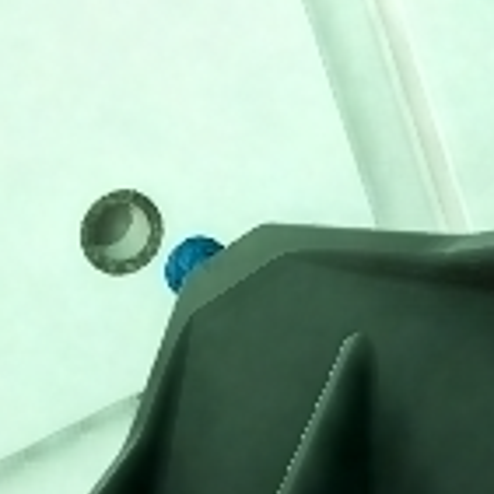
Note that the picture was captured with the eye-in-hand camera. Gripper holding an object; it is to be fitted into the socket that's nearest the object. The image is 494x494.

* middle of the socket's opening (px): [122, 232]
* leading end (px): [195, 266]
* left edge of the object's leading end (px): [163, 269]
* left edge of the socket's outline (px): [92, 234]
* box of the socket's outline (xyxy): [93, 202, 150, 262]
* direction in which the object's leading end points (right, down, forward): [-0.32, -0.05, 0.95]
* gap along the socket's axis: 2.91 cm
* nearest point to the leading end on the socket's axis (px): [186, 284]
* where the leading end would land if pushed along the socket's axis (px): [129, 217]
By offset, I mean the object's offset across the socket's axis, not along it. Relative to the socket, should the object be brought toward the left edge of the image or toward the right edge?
It should be brought toward the left edge.
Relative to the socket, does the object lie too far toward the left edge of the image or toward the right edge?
It lies too far toward the right edge.
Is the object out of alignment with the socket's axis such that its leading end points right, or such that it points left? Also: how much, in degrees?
Unclear from this view: probably between 20° left and 22° right. A closer look or another angle would help.
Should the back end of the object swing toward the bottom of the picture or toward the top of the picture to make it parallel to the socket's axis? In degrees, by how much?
Hard to tell from this view: somewhere between 16° up and 25° down. A closer look or another angle would help.
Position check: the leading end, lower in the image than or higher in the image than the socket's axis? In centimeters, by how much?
0.21 cm higher
